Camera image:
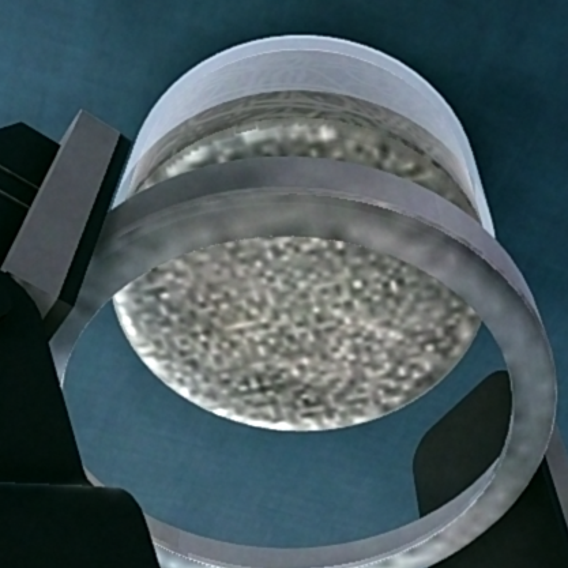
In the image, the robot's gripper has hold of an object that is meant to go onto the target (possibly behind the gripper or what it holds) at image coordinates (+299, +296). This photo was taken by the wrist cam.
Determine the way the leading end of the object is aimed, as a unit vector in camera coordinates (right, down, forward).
[-0.01, -0.58, 0.81]
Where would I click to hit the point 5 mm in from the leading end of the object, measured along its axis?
(287, 412)
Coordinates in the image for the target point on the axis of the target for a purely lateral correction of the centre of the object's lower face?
(295, 409)
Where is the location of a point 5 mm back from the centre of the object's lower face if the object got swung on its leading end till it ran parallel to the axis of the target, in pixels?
(286, 413)
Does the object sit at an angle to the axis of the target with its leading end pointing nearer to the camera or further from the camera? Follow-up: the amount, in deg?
0.5° further
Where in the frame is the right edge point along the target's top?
(490, 304)
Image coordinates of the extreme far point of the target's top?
(293, 436)
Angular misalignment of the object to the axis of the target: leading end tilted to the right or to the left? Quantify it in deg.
1.3° left
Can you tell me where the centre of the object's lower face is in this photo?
(287, 385)
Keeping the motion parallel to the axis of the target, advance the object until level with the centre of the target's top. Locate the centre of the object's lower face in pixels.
(292, 274)
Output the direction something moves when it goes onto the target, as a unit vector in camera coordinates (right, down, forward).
[0.02, -0.59, 0.81]
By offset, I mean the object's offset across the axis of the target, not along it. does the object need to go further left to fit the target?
no
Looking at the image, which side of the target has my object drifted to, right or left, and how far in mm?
Left, 1 mm
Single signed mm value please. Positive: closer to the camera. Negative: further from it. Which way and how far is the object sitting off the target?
4
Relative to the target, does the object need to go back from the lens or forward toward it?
Back from the lens, 4 mm.
